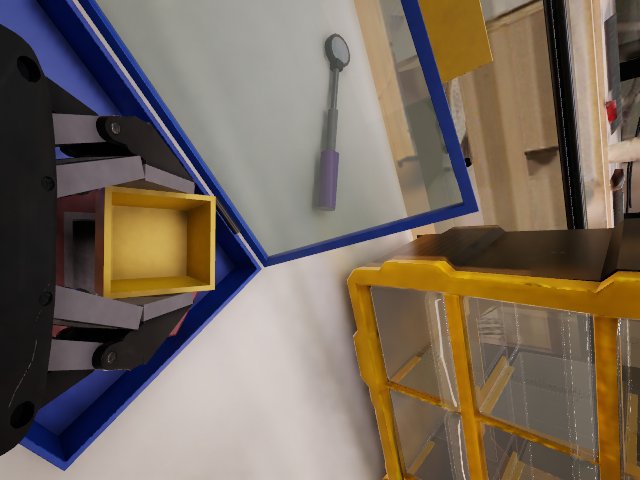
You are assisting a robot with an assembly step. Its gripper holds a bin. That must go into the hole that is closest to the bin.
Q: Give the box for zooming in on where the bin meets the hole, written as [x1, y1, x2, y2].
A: [0, 80, 280, 360]
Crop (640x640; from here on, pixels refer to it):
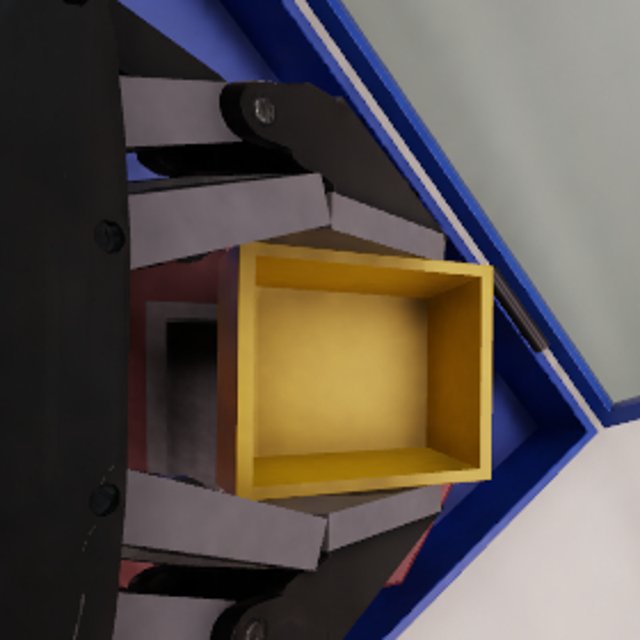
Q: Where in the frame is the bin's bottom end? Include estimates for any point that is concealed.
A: (341, 372)
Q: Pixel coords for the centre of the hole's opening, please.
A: (290, 420)
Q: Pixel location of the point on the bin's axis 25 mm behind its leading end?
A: (373, 371)
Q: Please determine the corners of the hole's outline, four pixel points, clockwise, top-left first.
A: (165, 317), (392, 324), (394, 505), (168, 536)
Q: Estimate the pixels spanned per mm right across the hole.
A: 4.6
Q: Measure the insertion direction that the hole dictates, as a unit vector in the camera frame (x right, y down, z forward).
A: [-0.70, 0.01, 0.71]
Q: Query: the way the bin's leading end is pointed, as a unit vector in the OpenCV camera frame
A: [-0.65, 0.01, 0.76]
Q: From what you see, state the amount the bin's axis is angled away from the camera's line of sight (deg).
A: 13°
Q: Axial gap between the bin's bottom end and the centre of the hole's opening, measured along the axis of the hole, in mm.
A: Unclear when looking along the axis: roughly 11 to 33 mm. A look from the side would settle it.
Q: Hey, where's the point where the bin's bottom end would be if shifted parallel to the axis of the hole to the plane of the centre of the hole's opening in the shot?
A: (308, 372)
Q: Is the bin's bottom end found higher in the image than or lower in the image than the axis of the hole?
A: higher
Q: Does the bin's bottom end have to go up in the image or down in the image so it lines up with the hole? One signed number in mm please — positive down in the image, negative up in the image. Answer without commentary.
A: 12
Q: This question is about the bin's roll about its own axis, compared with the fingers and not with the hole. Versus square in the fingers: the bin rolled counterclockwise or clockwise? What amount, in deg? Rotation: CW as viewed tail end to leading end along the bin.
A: 0°
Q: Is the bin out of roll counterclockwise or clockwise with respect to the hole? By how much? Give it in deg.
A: clockwise, 1°
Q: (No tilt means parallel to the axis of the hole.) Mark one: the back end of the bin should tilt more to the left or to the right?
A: right
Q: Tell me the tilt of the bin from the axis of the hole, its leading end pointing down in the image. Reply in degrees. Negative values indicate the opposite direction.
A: 0
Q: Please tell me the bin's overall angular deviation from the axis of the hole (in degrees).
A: 4°
